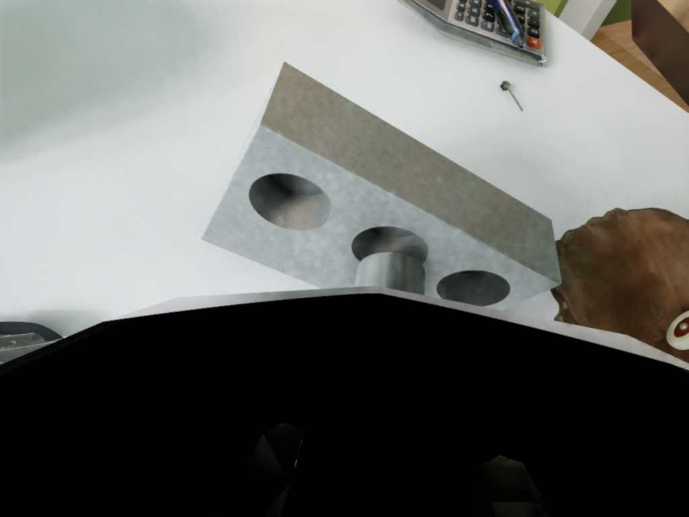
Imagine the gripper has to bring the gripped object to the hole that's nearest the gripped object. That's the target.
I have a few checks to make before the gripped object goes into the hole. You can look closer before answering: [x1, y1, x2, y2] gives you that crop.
[300, 160, 470, 330]
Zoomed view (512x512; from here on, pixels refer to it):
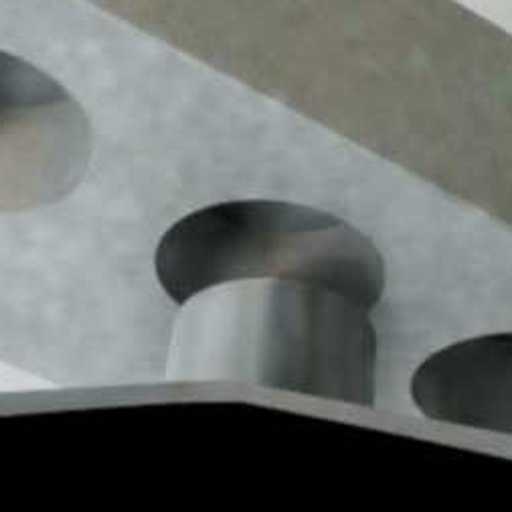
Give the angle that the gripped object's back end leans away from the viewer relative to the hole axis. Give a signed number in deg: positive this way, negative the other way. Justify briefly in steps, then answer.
If it were straight, the gripped object would be seen about 57° from end-on
It's seen about 59° from end-on
Its back end leans 59 - 57 = 2° away from the viewer, so its leading end points toward the viewer
Answer: 2
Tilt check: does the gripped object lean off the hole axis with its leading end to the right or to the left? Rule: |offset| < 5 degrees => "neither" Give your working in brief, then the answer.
Leading end at x=275, y=332
10 mm back along its center line: x=268, y=398
If it were straight, that would be at x=268, y=397
The difference has a component of 0.7 px to the left
At about 7.85 px/mm, that's 0.7 / 7.85 = 0.1 mm
Its back end leans asin(0.1 / 10) = 1° that way, so its leading end points to the right
Answer: neither
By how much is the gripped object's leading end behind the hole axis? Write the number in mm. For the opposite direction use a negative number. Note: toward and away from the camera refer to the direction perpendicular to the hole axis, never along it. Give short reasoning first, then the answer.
Leading end at x=275, y=332, hole at x=268, y=273
Gap along the axis ≈ 1.8 mm
Pushed straight in, it lands at x=276, y=320
Its miss has a component of 46.7 px away from the viewer
Scale that way ≈ 4.4 px/mm
Offset = 46.7 / 4.4 = 10.6 mm
Answer: 10.6
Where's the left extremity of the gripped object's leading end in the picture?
x=175, y=321
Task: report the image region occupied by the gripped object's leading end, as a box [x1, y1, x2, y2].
[175, 275, 377, 382]
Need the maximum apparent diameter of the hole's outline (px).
232
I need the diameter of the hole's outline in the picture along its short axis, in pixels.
136
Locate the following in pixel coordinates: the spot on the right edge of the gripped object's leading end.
x=376, y=343
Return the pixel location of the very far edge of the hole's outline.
x=263, y=336
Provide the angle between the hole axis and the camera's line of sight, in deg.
54
